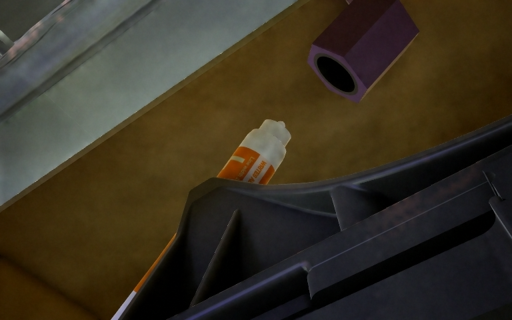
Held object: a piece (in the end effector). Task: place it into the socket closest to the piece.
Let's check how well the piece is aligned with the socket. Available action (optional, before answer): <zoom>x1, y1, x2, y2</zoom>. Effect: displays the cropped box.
<zoom>150, 0, 400, 250</zoom>
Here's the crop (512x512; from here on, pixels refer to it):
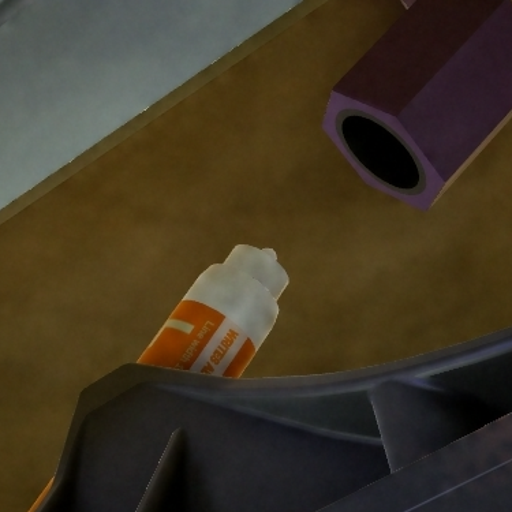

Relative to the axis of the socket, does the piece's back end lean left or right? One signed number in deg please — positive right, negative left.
7

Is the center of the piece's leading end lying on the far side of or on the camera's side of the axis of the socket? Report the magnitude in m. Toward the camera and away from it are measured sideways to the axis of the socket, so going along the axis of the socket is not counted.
Camera's side, 0.0109 m

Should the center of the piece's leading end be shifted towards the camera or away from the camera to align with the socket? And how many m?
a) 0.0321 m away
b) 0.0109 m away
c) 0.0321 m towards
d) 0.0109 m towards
b

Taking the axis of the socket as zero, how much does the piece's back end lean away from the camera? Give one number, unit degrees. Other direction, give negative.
-9

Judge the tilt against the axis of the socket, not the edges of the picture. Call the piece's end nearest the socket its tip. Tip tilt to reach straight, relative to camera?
9° toward the camera.
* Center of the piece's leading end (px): [272, 250]
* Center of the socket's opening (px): [379, 153]
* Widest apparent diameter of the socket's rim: 98 px
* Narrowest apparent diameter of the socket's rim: 42 px
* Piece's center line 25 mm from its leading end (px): [201, 350]
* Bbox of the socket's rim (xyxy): [342, 115, 419, 188]
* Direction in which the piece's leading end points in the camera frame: [0.54, -0.77, 0.33]
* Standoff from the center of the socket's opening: 0.0351 m
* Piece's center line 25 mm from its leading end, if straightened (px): [185, 343]
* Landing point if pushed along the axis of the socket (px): [386, 127]
